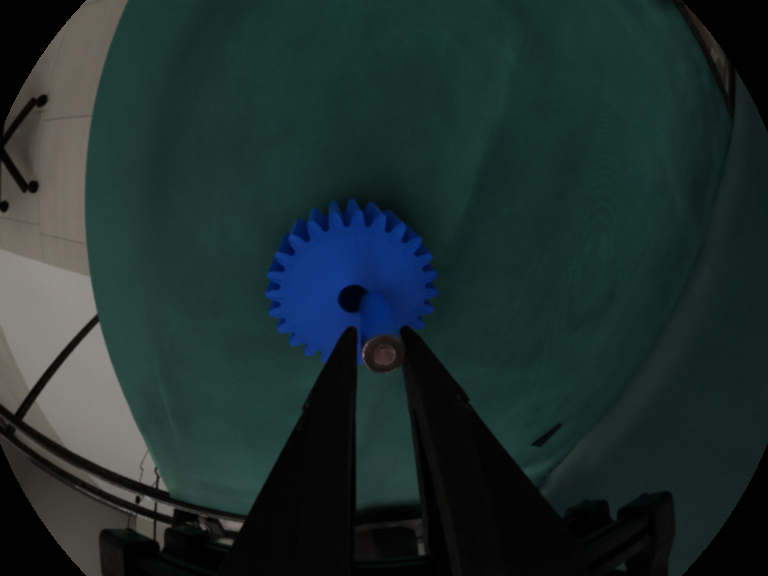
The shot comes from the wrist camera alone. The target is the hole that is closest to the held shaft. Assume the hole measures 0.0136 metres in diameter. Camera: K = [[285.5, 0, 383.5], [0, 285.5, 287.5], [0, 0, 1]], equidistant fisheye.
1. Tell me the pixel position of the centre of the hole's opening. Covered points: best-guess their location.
(354, 299)
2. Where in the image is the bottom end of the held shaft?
(373, 304)
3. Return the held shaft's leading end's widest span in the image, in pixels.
28 px
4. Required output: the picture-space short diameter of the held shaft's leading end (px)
26 px
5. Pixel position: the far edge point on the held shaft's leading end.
(376, 317)
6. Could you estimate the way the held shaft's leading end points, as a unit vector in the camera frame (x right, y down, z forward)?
[-0.09, -0.21, 0.97]
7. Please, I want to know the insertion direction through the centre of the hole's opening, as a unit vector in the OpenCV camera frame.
[-0.19, -0.44, 0.88]
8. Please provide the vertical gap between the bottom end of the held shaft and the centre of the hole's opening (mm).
8.0 mm
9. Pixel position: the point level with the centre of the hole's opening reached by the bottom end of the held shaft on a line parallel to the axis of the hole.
(370, 296)
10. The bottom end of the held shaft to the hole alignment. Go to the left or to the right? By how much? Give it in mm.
Left, 7.6 mm
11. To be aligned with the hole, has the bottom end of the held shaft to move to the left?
Yes
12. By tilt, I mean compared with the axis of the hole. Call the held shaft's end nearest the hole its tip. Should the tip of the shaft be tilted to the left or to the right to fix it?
The tip should be tilted to the left.
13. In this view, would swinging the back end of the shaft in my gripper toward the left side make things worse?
Yes
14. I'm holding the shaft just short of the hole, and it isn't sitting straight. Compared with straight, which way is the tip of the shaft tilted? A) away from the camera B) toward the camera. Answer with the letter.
A
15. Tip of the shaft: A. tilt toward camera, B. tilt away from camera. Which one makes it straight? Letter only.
A
